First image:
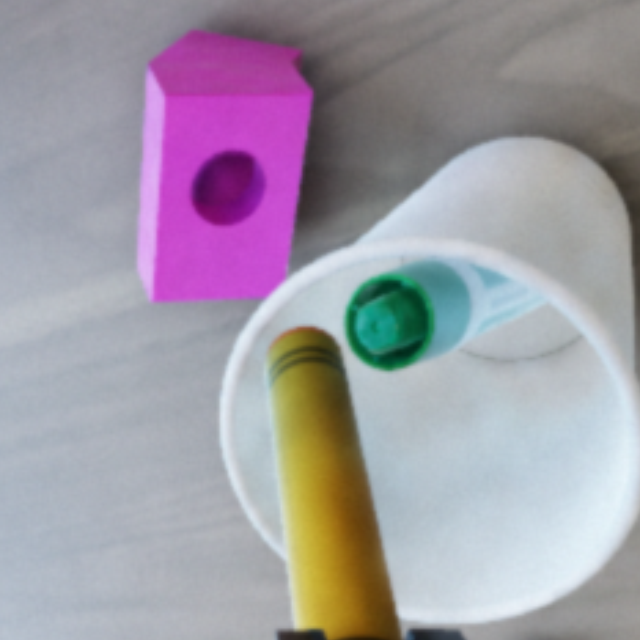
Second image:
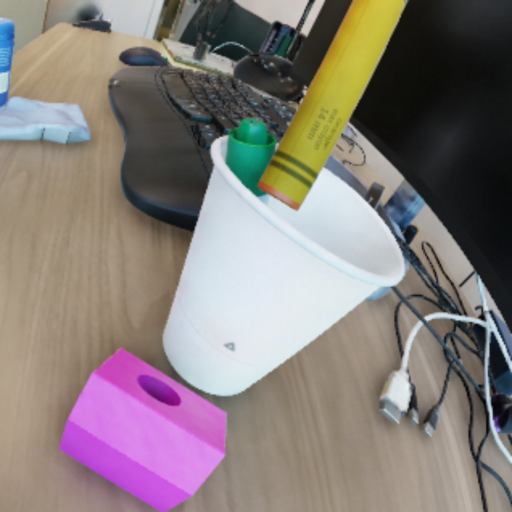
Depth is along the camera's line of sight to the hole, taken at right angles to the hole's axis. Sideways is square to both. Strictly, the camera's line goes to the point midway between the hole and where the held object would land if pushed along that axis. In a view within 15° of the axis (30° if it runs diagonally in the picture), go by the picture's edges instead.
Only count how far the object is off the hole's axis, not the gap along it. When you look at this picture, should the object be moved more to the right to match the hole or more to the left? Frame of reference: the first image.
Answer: right

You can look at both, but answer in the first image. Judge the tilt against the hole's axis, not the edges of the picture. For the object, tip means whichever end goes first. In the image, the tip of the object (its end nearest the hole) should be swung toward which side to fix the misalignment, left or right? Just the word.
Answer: left

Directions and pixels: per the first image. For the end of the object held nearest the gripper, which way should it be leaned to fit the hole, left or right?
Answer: right

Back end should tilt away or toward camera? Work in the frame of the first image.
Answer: away
